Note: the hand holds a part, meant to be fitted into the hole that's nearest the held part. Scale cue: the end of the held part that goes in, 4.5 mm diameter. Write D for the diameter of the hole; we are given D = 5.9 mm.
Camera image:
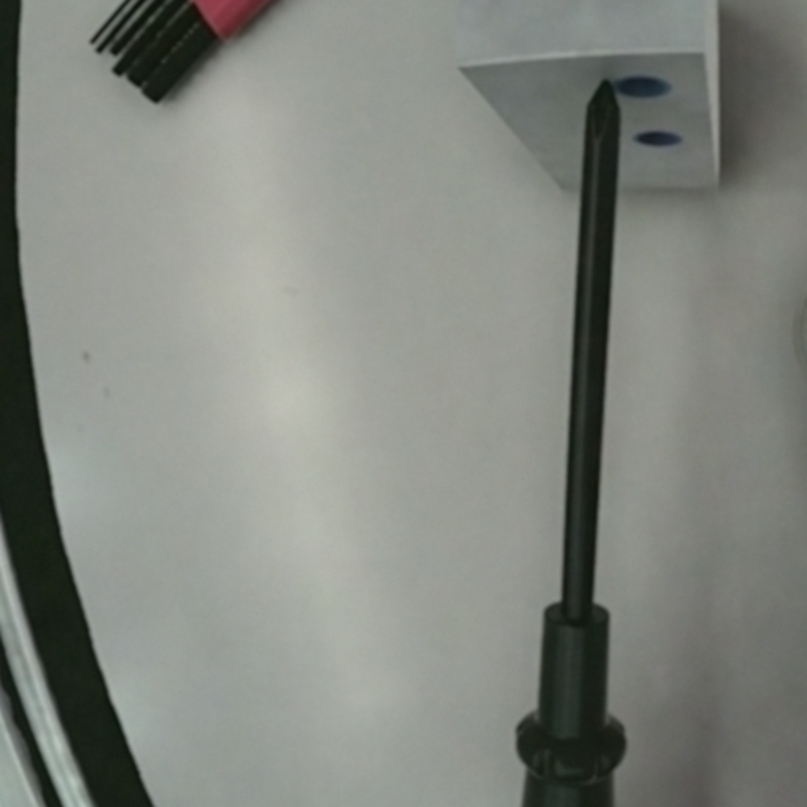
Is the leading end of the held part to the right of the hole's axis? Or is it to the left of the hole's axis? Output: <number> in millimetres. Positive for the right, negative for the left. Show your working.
Leading end at (605, 79), hole at (641, 87)
Gap along the axis ≈ 0.2 mm
Pushed straight in, it lands at (605, 78)
Its miss has a component of 36.0 px to the left
Scale that way ≈ 8.39 px/mm
Offset = 36.0 / 8.39 = 4.3 mm
Final answer: -4.3

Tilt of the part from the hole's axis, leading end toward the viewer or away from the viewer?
Toward

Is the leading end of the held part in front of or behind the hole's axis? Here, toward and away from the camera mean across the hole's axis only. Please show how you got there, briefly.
Leading end at (605, 79), hole at (641, 87)
Gap along the axis ≈ 0.2 mm
Pushed straight in, it lands at (605, 78)
Its miss has a component of 7.8 px toward the viewer
Scale that way ≈ 3.28 px/mm
Offset = 7.8 / 3.28 = 2.4 mm
Final answer: In front

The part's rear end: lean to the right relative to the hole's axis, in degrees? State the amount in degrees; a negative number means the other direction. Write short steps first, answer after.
Leading end at (605, 79)
50 mm back along its center line: (582, 487)
If it were straight, that would be at (594, 499)
The difference has a component of 13.5 px to the left
At about 8.42 px/mm, that's 13.5 / 8.42 = 1.6 mm
Its rear end leans asin(1.6 / 50) = 2° that way, so its leading end points to the right
Final answer: -2
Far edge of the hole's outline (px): (640, 96)
